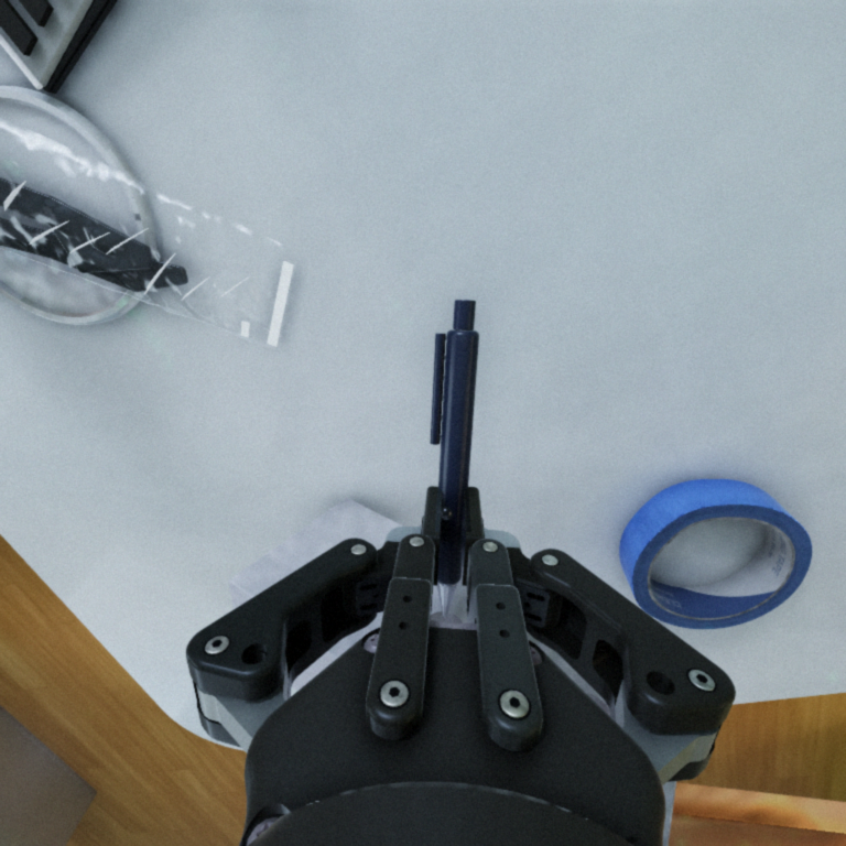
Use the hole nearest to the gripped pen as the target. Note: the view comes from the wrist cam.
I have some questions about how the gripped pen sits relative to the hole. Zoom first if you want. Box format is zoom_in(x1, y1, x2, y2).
zoom_in(350, 500, 510, 660)
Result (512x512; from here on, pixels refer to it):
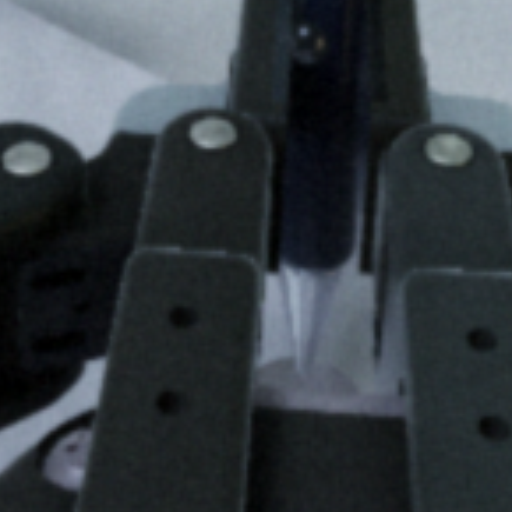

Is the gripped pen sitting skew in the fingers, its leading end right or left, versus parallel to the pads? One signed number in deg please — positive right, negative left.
0

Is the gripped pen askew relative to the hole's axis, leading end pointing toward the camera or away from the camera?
toward

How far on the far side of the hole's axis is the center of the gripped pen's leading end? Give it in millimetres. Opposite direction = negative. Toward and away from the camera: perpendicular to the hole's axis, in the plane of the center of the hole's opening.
2.8

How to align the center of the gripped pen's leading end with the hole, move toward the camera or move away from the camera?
toward

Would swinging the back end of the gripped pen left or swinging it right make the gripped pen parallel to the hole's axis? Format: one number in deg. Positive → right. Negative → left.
3

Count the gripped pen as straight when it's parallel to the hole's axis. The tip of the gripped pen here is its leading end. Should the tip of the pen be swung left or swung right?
It should be swung left.

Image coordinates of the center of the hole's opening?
[302, 410]

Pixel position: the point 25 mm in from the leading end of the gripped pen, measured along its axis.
[313, 214]

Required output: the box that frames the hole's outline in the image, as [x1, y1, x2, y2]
[238, 356, 367, 468]

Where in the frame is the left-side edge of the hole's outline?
[238, 398]

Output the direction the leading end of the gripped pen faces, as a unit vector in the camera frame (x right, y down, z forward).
[-0.04, 0.97, 0.25]

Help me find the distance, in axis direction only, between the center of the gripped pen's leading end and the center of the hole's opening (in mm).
4.3 mm

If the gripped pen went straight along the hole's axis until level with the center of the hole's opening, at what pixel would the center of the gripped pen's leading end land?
[300, 393]

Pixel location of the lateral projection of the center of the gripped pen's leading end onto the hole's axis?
[305, 389]
